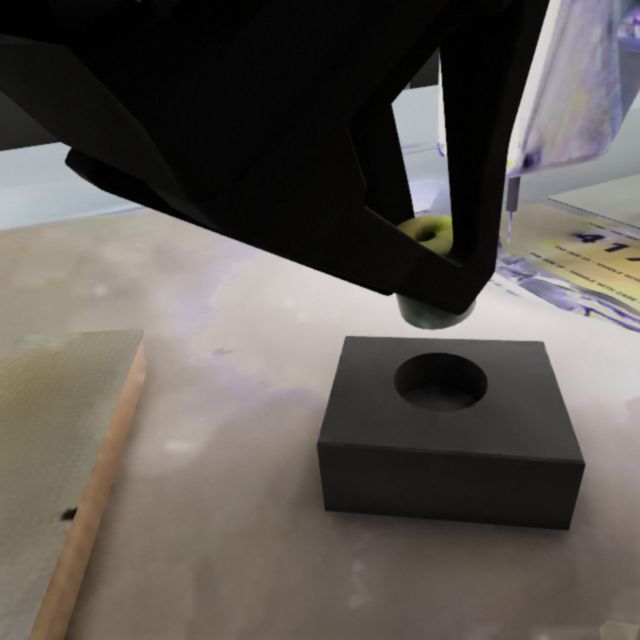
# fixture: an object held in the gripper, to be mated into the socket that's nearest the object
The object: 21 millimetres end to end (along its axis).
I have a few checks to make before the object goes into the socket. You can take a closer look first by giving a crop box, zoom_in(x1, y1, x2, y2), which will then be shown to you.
zoom_in(260, 120, 600, 460)
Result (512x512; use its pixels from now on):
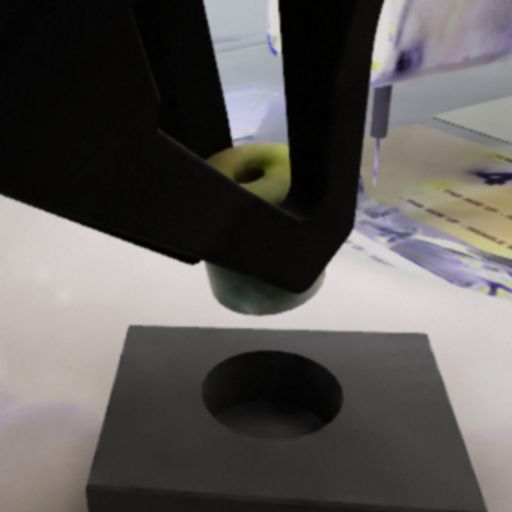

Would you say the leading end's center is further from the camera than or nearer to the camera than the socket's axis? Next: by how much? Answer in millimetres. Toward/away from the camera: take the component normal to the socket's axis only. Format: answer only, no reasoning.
Further, 1.9 mm

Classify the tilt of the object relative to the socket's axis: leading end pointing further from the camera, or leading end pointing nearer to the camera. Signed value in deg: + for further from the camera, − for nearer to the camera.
+9

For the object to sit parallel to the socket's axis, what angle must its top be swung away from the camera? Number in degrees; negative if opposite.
+9

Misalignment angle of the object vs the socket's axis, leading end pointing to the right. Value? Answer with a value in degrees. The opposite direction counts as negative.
+9

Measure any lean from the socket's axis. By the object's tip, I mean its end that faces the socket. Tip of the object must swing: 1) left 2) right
1
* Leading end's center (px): (266, 276)
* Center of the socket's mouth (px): (270, 391)
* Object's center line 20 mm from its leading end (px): (250, 176)
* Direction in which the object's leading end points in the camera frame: [0.27, 0.76, 0.59]
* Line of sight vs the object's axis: 52 deg
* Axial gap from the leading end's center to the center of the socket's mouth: 23.1 mm
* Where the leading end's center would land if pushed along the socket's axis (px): (262, 384)
